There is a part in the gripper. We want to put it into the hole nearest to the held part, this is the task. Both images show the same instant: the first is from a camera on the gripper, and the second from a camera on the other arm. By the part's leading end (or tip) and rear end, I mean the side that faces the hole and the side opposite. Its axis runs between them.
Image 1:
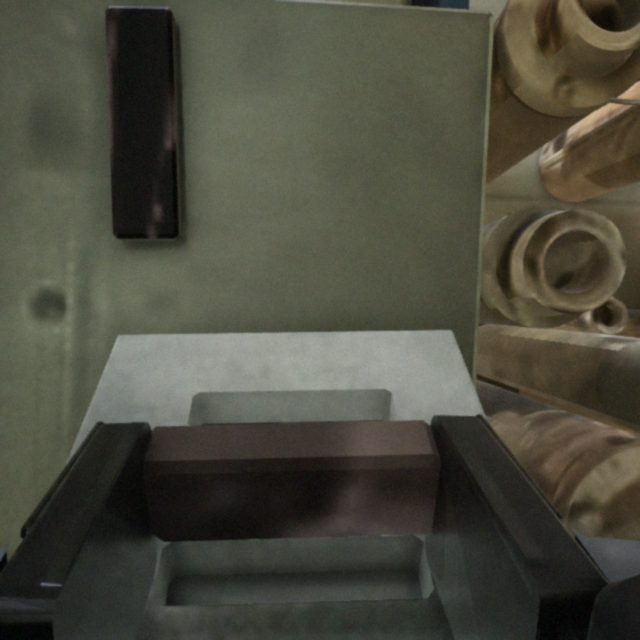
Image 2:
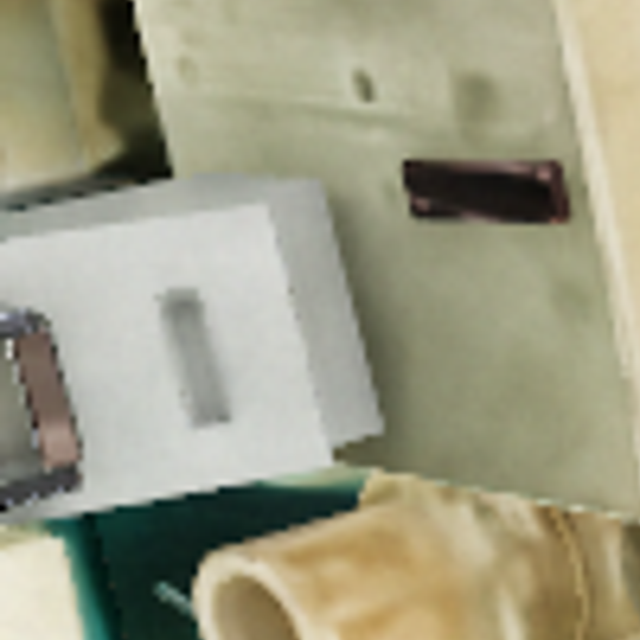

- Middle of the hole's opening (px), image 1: (294, 568)
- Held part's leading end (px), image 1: (296, 518)
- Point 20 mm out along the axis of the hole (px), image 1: (292, 473)
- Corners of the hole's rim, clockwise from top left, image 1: (163, 542), (422, 534), (435, 597), (150, 606)
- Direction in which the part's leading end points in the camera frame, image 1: [0.00, 0.87, 0.50]
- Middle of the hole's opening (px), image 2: (42, 383)
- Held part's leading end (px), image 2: (43, 392)
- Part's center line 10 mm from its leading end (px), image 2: (45, 398)
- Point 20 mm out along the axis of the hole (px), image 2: (40, 397)
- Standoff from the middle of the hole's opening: 10.7 mm
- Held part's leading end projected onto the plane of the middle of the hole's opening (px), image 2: (44, 384)
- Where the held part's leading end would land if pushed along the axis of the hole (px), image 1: (296, 566)
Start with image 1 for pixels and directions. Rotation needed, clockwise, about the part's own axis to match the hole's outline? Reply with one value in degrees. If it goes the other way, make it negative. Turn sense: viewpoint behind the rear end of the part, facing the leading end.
0
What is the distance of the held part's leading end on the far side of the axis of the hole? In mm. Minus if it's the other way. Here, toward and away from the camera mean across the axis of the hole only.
0.4
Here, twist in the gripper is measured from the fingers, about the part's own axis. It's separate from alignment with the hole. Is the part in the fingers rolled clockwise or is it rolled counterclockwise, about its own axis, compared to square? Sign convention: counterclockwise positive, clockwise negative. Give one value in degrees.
0
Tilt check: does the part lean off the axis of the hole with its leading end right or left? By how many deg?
0 degrees
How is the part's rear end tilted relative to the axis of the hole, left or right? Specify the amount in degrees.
0 degrees
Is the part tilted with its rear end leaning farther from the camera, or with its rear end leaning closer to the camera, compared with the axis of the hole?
Farther
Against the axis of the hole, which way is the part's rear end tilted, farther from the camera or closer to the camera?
Farther
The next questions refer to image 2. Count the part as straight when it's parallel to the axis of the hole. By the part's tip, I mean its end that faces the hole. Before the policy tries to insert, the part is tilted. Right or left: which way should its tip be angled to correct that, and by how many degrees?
Right, 3 degrees
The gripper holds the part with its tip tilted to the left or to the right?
The tip is tilted to the left.
